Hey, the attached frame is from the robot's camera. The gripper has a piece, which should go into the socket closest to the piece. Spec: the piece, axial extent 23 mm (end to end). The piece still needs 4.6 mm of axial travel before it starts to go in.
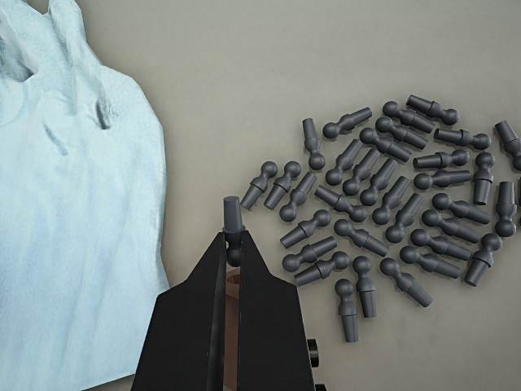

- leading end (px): [236, 265]
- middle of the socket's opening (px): [239, 279]
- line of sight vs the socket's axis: 68°
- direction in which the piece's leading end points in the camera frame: [0.05, 0.94, 0.33]
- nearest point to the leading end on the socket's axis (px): [238, 265]
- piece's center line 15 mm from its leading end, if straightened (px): [234, 220]
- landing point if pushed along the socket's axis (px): [237, 279]
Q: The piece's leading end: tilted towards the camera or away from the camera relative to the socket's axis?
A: away
